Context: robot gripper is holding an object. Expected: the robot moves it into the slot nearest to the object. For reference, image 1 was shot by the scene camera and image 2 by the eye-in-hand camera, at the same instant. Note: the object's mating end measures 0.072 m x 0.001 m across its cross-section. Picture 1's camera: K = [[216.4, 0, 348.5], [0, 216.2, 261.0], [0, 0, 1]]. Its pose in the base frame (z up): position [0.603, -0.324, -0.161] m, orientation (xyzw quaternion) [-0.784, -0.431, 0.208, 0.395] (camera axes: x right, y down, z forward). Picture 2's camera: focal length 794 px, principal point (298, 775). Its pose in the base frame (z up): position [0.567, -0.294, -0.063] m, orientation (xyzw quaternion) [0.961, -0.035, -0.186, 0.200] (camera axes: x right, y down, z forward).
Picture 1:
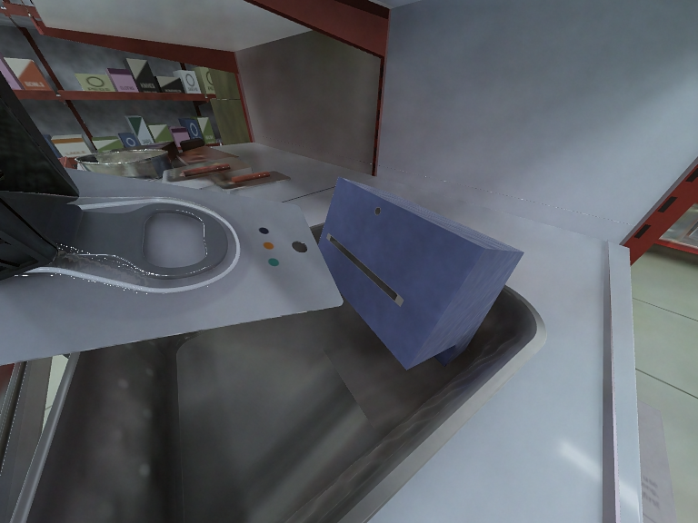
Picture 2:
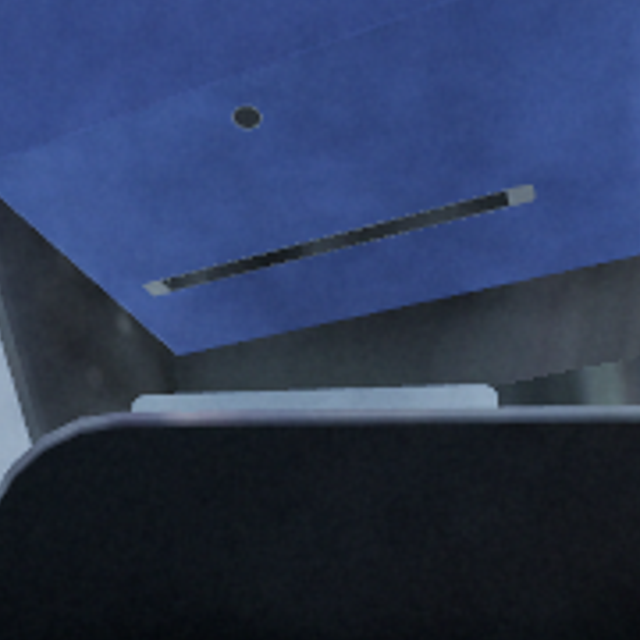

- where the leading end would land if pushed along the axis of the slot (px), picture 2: (311, 211)
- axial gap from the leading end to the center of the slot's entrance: 34.5 mm
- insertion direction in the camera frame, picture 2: [-0.01, -1.00, -0.03]
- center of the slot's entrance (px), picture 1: (357, 262)
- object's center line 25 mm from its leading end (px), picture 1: (272, 246)
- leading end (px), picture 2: (312, 390)
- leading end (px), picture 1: (318, 247)
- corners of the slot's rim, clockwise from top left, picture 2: (160, 280), (506, 190), (509, 205), (171, 291)
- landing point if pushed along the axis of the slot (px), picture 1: (364, 249)
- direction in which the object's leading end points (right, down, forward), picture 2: [-0.01, -1.00, -0.04]

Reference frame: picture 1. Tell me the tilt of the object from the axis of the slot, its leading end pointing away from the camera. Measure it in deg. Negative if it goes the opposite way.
0

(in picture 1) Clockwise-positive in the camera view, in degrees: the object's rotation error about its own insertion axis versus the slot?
19°

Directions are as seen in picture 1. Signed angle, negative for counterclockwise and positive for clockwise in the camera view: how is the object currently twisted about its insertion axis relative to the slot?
19°

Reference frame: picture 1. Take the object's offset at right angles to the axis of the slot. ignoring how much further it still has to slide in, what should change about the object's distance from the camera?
make it farther

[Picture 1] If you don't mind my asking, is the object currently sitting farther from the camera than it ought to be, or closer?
closer
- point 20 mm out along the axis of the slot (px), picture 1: (332, 262)
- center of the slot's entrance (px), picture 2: (322, 245)
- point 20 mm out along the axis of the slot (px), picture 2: (322, 343)

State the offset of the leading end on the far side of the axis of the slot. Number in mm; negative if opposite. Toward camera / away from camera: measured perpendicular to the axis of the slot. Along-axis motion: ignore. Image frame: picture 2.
-10.7
